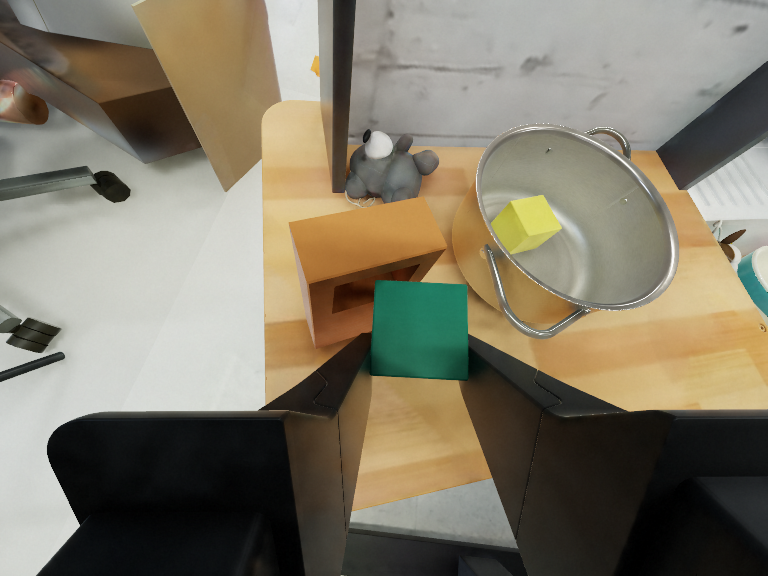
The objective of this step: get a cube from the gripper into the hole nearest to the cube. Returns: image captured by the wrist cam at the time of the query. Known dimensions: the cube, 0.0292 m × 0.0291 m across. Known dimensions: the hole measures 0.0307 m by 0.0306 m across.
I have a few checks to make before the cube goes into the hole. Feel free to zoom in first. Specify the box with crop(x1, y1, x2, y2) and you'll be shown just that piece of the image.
crop(280, 140, 600, 460)
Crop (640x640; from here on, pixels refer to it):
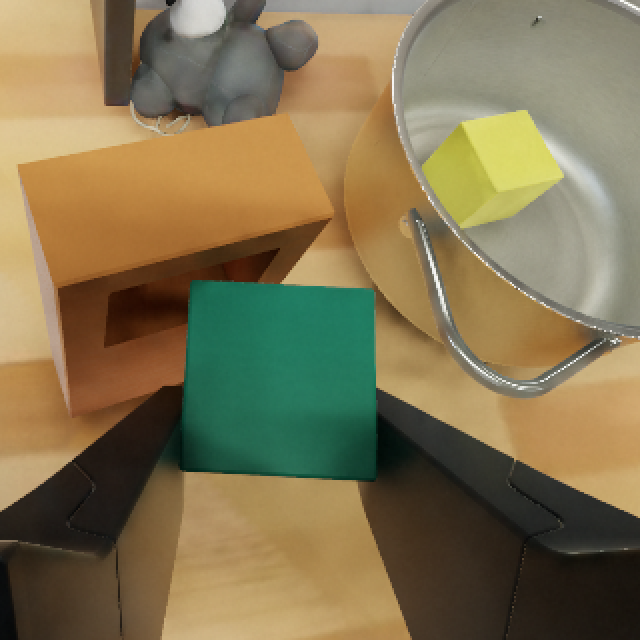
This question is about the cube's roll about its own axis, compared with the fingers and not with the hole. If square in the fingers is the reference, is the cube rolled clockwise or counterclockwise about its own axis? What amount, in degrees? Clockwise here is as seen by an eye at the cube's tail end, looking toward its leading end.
0°
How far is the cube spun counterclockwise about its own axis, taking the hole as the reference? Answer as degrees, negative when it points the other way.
12
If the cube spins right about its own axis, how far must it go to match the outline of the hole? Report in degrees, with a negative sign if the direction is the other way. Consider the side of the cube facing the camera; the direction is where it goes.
12
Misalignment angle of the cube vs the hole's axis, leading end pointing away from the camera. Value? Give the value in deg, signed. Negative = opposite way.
-1
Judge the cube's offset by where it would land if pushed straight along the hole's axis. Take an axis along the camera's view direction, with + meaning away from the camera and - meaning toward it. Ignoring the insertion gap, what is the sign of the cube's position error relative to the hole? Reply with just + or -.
-
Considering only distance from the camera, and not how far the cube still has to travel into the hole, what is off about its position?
It is too close to the camera
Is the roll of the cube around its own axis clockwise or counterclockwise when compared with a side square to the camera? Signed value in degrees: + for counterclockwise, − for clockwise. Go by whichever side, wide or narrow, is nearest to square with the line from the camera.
-5
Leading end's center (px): [273, 303]
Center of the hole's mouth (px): [185, 302]
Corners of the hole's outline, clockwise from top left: [109, 293], [281, 247], [239, 308], [103, 348]
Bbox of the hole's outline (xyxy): [103, 247, 281, 348]
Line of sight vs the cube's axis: 77°
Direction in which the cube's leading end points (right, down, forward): [0.05, -0.97, 0.24]
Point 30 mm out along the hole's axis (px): [242, 456]
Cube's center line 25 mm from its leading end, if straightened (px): [328, 436]
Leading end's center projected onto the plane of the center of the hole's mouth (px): [258, 269]
